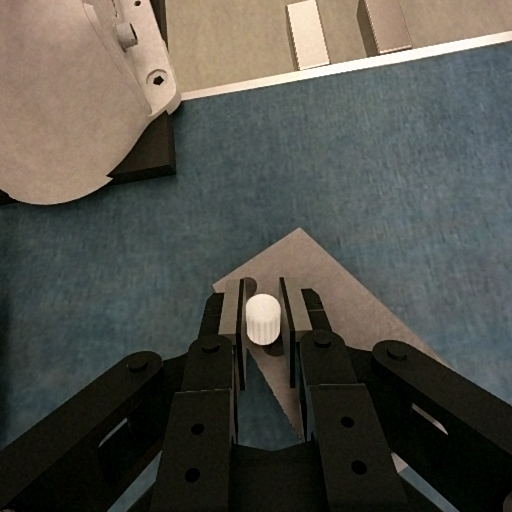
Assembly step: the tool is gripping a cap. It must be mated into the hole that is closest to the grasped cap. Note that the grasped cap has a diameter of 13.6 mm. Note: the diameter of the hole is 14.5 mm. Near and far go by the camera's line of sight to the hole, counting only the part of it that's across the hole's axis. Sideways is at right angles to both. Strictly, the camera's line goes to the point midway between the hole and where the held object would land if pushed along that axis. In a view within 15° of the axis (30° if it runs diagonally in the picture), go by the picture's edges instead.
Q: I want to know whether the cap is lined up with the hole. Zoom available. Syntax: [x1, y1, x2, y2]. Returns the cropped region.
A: [230, 280, 330, 380]
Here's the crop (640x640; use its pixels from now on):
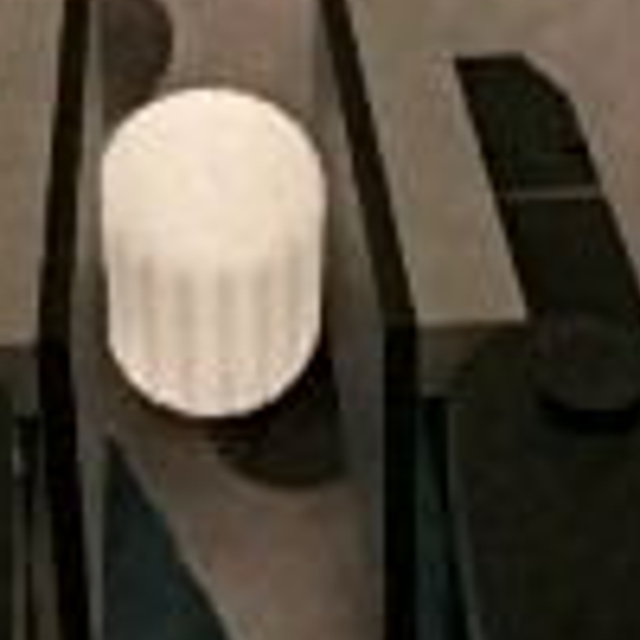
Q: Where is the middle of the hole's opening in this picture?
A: [305, 385]
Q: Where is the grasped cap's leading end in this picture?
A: [212, 330]
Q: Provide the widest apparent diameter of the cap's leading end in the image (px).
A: 208
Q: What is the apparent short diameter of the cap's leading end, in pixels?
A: 182
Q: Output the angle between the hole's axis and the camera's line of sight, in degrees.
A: 33.9
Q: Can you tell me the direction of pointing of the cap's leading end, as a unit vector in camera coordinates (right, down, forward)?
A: [0.03, 0.67, 0.74]
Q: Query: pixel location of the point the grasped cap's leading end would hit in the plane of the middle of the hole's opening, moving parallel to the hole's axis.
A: [234, 362]
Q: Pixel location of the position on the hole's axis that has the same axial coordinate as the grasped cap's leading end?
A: [284, 353]
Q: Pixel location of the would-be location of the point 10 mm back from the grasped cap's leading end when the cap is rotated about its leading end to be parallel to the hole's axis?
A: [158, 251]
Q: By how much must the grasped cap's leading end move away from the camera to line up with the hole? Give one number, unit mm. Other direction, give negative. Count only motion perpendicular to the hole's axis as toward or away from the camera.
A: -4.7
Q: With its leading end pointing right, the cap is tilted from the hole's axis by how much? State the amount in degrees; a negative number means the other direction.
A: -16.7
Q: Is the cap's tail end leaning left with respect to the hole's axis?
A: No
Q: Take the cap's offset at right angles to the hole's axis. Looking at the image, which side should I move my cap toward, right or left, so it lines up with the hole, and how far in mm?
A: Right, 3.0 mm
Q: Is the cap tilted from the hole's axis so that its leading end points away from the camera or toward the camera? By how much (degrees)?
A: 10.0 deg away
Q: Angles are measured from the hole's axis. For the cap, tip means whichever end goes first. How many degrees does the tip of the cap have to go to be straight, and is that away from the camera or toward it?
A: 10.0°, toward the camera
